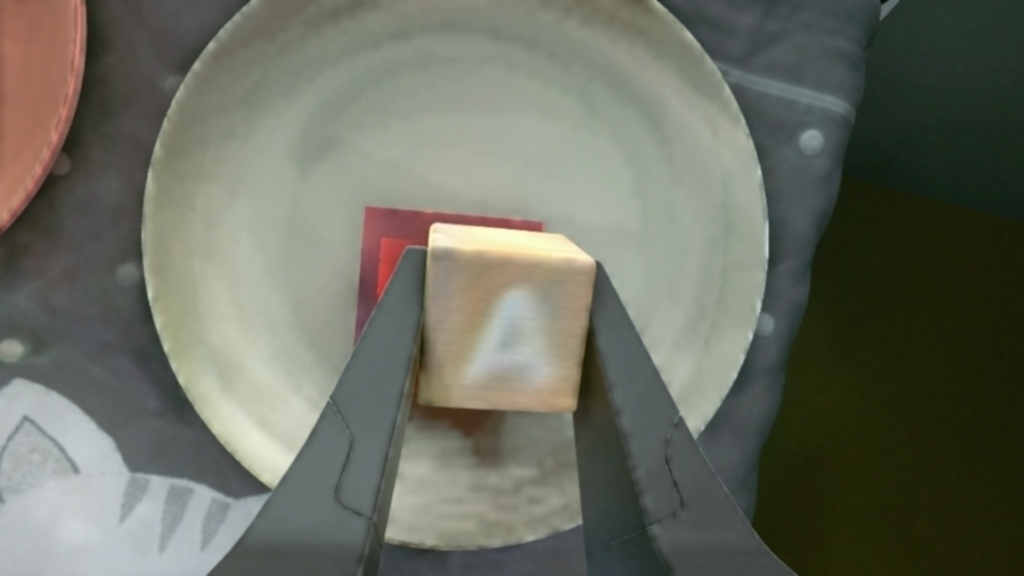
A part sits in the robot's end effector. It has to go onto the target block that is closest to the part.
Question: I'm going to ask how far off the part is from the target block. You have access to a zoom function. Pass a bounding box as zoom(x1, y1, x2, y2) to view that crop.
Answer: zoom(340, 90, 700, 450)
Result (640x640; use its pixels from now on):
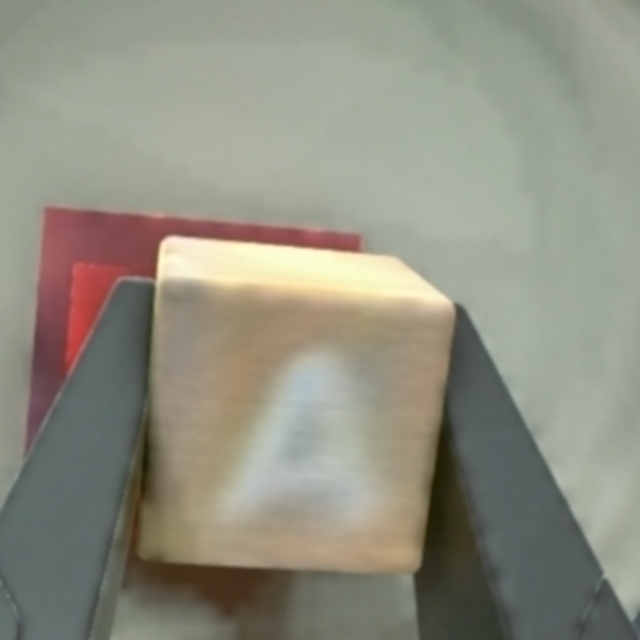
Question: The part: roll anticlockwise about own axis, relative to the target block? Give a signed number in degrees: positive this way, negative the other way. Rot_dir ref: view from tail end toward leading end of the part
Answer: 0
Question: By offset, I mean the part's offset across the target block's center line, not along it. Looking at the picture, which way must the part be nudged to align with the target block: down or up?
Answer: Down
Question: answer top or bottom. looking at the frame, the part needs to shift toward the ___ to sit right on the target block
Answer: bottom
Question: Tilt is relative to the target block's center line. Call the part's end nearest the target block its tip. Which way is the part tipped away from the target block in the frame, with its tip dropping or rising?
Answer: rising
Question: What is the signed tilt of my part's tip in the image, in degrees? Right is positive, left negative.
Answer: -4°
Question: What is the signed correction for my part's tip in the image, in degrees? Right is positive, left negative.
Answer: 4°
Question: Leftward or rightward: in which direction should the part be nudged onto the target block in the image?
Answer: Leftward
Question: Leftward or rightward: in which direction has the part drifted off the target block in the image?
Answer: Rightward
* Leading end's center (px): (271,362)
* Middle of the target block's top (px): (181,388)
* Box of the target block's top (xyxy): [54, 261, 307, 514]
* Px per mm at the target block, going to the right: 7.8
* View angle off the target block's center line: 5°
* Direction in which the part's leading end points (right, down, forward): [-0.11, -0.24, 0.97]
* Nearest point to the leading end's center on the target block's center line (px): (177,391)
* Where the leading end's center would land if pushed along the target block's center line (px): (270,360)
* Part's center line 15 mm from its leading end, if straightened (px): (272,367)
